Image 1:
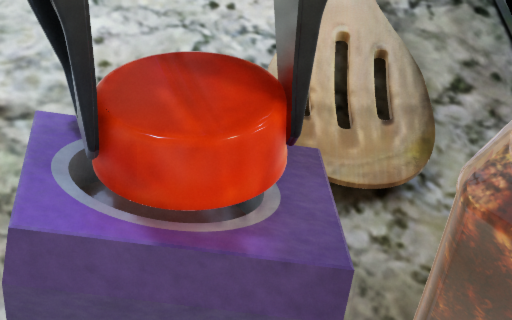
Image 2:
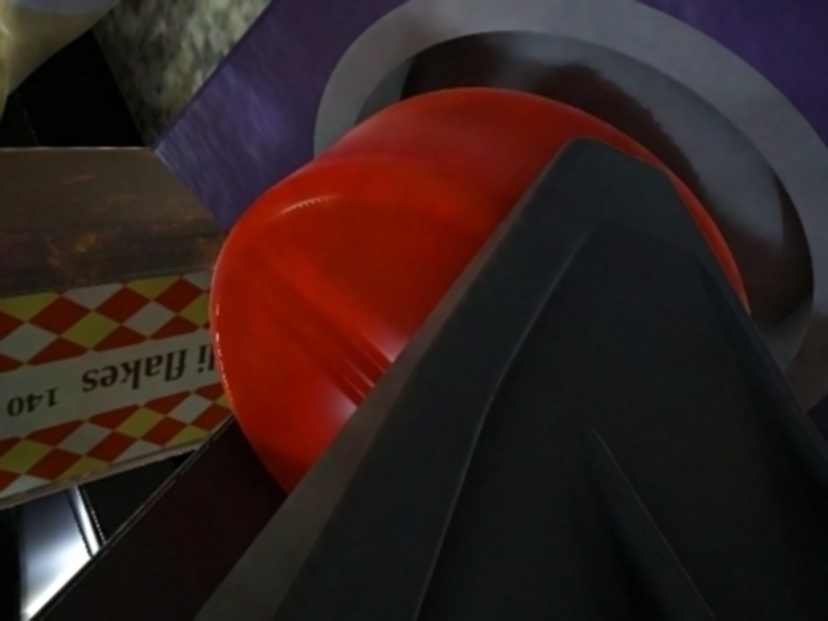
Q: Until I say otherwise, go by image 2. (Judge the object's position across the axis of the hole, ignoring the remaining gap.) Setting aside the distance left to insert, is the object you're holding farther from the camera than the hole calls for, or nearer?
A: Farther
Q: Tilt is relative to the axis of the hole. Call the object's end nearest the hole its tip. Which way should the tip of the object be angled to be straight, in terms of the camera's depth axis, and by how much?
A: Toward the camera, 12°
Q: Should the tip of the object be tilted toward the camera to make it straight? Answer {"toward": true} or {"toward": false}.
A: {"toward": true}
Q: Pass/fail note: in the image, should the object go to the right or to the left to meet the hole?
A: To the right
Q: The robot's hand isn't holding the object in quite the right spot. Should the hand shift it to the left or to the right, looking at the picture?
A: It should shift it to the right.
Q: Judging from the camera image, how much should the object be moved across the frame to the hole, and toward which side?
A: 1.1 mm toward the right
